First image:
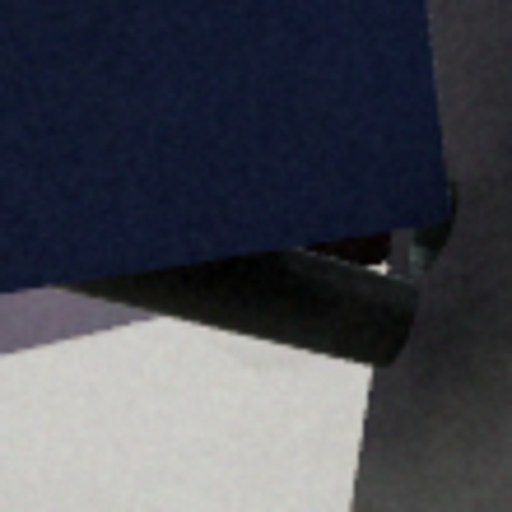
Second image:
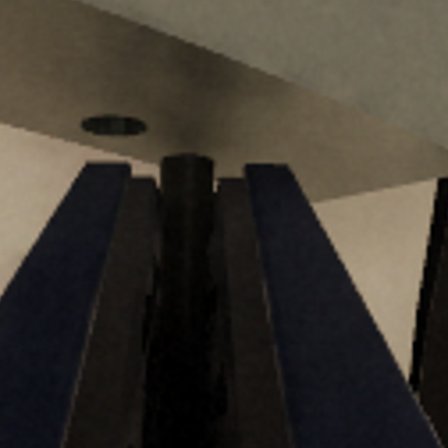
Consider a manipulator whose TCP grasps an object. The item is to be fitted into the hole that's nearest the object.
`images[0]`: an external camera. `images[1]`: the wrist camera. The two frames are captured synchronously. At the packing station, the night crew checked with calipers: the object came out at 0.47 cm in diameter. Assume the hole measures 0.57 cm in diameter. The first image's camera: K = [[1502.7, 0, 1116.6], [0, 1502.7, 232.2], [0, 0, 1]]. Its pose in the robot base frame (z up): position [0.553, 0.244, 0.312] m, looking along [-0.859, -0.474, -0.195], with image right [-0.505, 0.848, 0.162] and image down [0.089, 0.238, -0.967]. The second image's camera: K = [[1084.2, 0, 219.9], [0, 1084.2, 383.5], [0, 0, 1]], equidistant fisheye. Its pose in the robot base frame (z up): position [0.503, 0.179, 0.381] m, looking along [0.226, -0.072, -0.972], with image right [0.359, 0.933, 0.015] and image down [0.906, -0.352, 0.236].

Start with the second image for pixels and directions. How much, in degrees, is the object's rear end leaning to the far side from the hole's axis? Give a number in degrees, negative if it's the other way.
0.6

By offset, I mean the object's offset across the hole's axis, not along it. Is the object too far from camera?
Yes

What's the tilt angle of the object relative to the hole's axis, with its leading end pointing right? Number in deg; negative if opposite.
-0.7

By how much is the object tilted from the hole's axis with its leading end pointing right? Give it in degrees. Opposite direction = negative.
-0.7

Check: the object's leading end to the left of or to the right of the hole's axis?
Right
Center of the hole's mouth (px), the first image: x=434, y=227
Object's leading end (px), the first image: x=396, y=324
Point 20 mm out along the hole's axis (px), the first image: x=15, y=91
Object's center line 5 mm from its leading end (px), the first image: x=294, y=298
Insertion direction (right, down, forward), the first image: [0.70, 0.32, 0.64]
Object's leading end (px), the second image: x=187, y=161
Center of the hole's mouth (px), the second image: x=113, y=126
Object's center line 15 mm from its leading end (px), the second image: x=185, y=331
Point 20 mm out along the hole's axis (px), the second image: x=104, y=362
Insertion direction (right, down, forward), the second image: [0.02, -1.00, 0.09]
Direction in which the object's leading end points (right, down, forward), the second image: [0.01, -1.00, 0.08]
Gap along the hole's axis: 2 mm
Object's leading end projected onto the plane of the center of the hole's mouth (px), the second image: x=188, y=143
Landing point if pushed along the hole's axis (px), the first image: x=427, y=333
